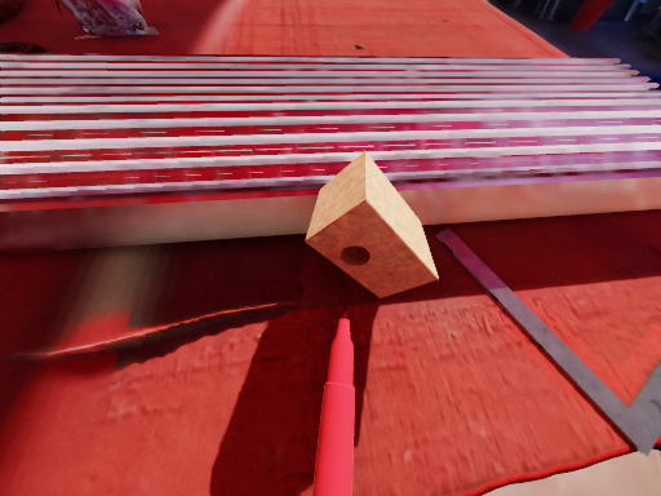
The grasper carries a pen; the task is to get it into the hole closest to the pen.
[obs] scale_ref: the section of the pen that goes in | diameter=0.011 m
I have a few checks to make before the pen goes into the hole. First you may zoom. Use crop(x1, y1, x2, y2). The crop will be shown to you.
crop(240, 180, 450, 390)
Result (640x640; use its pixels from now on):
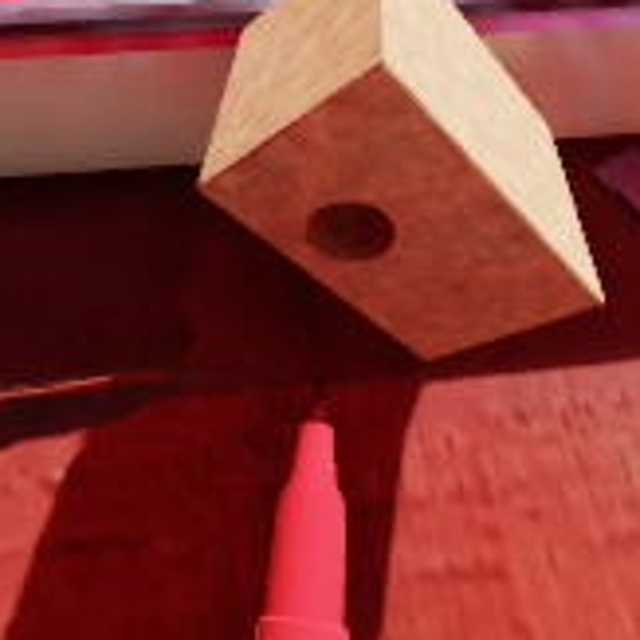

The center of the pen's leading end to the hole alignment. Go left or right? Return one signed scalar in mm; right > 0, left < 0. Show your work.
Leading end at [320, 374], hole at [349, 233]
Gap along the axis ≈ 22.3 mm
Pushed straight in, it lands at [328, 259]
Its miss has a component of 19.7 px left
Scale that way ≈ 5.84 px/mm
Offset = 19.7 / 5.84 = 3.4 mm
Answer: 3.4

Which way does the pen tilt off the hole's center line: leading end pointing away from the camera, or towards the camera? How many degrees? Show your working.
If it were straight, the pen would be seen about 62° from end-on
It's seen about 67° from end-on
Its tail end leans 67 - 62 = 5° away from the camera, so its leading end points towards the camera
Answer: Towards, 5°

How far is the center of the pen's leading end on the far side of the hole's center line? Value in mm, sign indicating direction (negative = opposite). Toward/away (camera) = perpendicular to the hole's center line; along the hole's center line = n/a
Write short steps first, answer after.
Leading end at [320, 374], hole at [349, 233]
Gap along the axis ≈ 22.3 mm
Pushed straight in, it lands at [328, 259]
Its miss has a component of 27.4 px away from the camera
Scale that way ≈ 3.76 px/mm
Offset = 27.4 / 3.76 = 7.3 mm
Answer: 7.3

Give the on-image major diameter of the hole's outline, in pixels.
92 px

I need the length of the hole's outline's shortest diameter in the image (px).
60 px

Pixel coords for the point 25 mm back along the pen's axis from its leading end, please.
[307, 564]

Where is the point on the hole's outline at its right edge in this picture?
[395, 236]

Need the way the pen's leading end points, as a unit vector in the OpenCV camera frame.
[0.11, -0.78, 0.62]

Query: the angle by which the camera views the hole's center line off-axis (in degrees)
48°

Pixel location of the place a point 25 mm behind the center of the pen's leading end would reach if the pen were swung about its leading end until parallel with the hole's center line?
[307, 560]
